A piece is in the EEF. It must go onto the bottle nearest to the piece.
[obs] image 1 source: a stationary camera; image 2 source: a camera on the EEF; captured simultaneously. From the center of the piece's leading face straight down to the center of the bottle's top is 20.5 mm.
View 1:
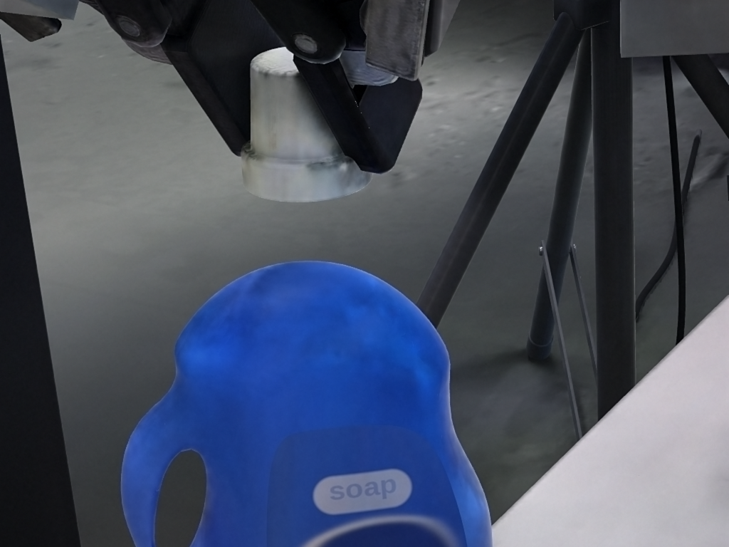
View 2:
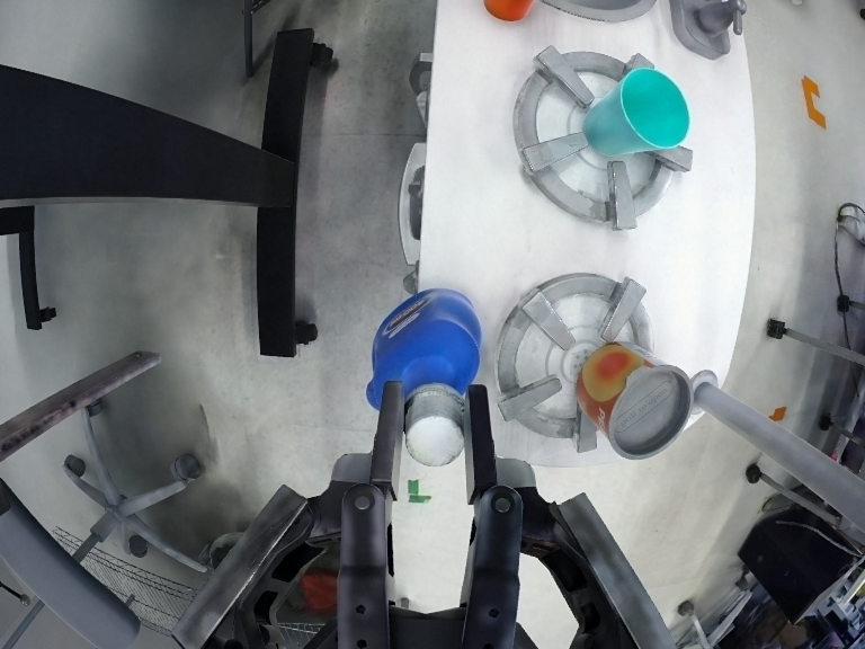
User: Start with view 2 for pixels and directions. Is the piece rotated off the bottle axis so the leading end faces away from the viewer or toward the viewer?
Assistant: Away
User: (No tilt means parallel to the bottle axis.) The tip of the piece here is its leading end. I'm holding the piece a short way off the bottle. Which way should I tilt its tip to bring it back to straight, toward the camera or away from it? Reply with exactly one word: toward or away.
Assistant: toward
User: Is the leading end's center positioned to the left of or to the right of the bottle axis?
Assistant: Right
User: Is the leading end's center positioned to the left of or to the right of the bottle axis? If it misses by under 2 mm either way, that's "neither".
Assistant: Right
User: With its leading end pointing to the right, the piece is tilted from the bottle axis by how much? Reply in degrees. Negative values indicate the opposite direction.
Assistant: 1.0
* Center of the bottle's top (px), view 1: (292, 272)
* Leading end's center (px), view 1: (307, 180)
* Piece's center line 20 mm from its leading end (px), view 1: (301, 82)
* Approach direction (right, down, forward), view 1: [0.06, 0.90, 0.43]
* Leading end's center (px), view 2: (434, 412)
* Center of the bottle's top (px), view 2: (421, 392)
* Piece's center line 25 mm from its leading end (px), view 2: (434, 443)
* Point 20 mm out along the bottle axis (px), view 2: (421, 413)
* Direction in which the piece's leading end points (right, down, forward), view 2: [0.00, -0.18, 0.98]
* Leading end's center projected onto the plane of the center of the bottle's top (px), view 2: (433, 391)
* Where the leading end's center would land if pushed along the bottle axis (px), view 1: (315, 274)
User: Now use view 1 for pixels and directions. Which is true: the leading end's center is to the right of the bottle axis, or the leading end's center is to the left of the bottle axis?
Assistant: Right
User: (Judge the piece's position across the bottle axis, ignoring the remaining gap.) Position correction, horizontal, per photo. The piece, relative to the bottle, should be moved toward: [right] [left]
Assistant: Left
